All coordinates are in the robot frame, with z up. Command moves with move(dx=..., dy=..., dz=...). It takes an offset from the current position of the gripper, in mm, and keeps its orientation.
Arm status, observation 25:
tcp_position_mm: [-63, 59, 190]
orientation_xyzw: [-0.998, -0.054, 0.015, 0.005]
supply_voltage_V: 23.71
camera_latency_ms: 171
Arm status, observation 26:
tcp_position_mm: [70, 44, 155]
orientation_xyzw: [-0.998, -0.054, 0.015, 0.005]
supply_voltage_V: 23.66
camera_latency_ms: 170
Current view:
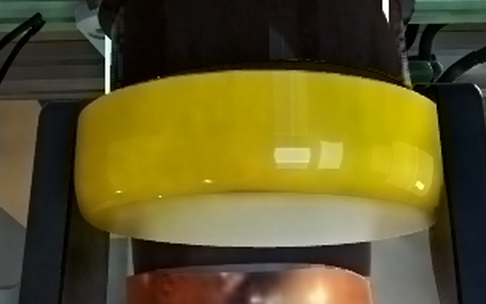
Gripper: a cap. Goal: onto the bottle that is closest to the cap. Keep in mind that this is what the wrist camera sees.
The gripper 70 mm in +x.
move(dx=70, dy=0, dz=0)
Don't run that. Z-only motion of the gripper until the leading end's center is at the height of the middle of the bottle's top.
move(dx=0, dy=0, dz=-3)
